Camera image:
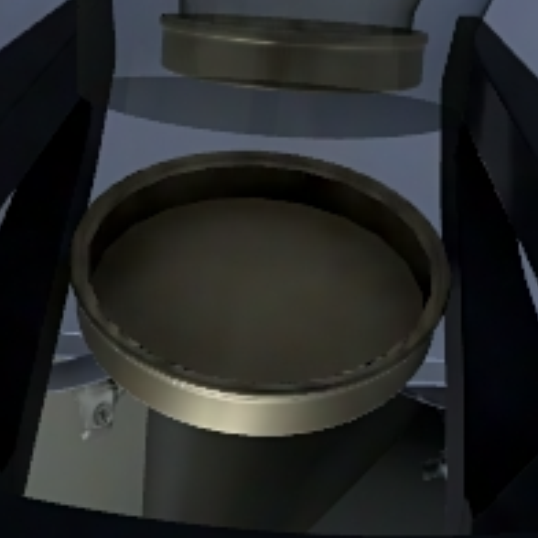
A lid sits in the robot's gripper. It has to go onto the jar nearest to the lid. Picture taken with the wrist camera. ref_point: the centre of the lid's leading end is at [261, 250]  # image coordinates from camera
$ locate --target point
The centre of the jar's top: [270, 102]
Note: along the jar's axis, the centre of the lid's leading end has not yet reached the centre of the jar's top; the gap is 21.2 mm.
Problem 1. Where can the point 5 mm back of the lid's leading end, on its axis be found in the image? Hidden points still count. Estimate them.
[258, 279]
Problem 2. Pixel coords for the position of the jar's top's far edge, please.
[272, 80]
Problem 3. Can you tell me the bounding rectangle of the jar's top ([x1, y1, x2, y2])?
[76, 76, 464, 138]
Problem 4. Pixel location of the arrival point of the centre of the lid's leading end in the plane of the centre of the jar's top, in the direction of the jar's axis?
[274, 86]
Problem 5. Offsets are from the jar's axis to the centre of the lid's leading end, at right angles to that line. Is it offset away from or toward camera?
Away
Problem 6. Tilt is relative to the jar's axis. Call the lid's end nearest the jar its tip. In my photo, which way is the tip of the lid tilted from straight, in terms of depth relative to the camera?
Toward the camera
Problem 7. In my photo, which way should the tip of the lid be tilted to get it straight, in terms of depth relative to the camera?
Away from the camera
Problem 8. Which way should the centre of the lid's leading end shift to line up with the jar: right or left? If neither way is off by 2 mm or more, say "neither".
neither
